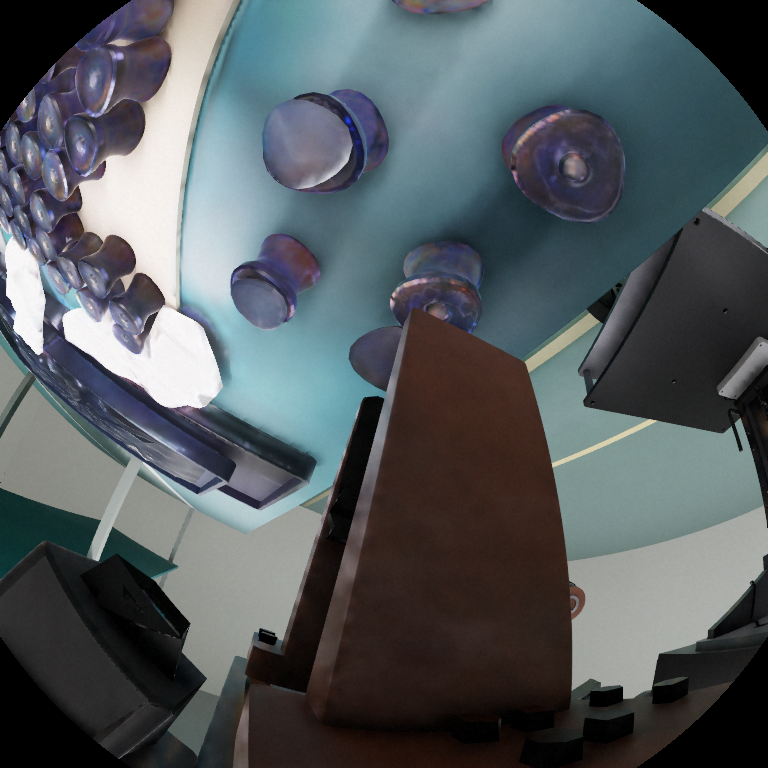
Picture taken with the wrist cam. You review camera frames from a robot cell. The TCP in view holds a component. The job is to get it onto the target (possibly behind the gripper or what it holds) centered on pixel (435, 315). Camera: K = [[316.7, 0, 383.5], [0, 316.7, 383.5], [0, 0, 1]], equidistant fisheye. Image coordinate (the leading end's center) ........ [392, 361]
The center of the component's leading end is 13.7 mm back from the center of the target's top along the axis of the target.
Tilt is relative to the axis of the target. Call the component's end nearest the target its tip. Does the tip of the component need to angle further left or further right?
Further left

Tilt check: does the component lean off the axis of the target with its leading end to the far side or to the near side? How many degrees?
9° to the far side

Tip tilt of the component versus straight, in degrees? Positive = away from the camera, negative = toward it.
+9°

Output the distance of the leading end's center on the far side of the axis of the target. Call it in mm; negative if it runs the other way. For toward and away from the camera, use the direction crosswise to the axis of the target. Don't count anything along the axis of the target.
5.5

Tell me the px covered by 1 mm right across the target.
4.0

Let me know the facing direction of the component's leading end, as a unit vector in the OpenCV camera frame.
[0.26, -0.66, 0.71]

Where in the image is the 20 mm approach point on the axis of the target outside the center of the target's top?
[422, 375]

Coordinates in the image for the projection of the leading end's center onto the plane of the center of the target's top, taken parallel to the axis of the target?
[404, 323]

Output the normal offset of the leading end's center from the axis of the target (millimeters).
9.1
